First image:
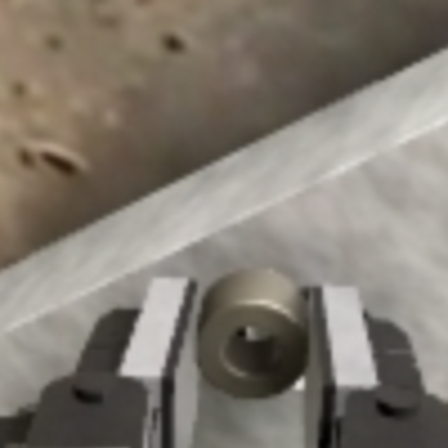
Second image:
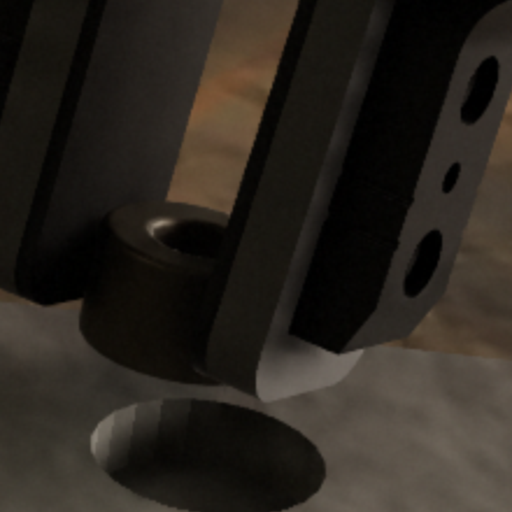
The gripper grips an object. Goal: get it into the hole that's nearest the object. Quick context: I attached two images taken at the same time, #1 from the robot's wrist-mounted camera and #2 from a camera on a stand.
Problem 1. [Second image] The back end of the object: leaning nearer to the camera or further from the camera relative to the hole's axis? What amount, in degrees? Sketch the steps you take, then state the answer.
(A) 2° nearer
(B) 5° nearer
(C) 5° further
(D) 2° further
Leading end at (171, 346)
10 mm back along its center line: (196, 244)
If it were straight, that would be at (187, 246)
The difference has a component of 4.5 px further from the camera
At about 5.03 px/mm, that's 4.5 / 5.03 = 0.9 mm
Its back end leans asin(0.9 / 10) = 5° that way, so its leading end points nearer to the camera
=> C
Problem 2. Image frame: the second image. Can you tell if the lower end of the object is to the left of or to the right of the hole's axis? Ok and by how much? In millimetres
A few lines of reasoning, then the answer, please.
Leading end at (171, 346), hole at (209, 456)
Gap along the axis ≈ 4.4 mm
Pushed straight in, it lands at (164, 390)
Its miss has a component of 54.6 px to the left
Scale that way ≈ 11.47 px/mm
Offset = 54.6 / 11.47 = 4.8 mm
=> left, 4.8 mm
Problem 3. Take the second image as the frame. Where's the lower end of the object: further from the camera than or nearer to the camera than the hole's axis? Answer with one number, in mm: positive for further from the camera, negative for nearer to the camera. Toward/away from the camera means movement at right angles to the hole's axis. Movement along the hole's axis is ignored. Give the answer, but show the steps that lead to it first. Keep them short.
The second image: leading end at (171, 346), hole at (209, 456)
The first image: leading end at (254, 315), hole at (311, 340)
Let g be the gap along the axis, d the offset away from the second image's camera, and s the offset to the right in the second image
s ≈ -4.8 mm
In the second image it looks 9.1 mm out along the axis: 0.88 g + 0.48 d = 9.1
In the first image it looks -3.6 mm out along the axis: 0.61 g - 0.72 d - 0.32 s = -3.6
Solving: g = 4.4 mm, d = 10.9 mm
=> 10.9
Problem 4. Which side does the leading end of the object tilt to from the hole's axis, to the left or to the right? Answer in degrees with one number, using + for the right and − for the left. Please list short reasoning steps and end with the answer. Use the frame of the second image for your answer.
Leading end at (171, 346)
10 mm back along its center line: (196, 244)
If it were straight, that would be at (187, 246)
The difference has a component of 7.7 px to the right
At about 11.51 px/mm, that's 7.7 / 11.51 = 0.7 mm
Its back end leans asin(0.7 / 10) = 4° that way, so its leading end points to the left
=> -4
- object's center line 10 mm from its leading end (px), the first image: (252, 350)
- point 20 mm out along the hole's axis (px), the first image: (310, 424)
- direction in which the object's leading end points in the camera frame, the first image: [0.00, -0.41, 0.91]
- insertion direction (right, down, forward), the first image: [0.02, -0.51, 0.86]
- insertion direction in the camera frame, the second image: [-0.21, 0.89, 0.42]
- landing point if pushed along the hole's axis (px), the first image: (255, 299)
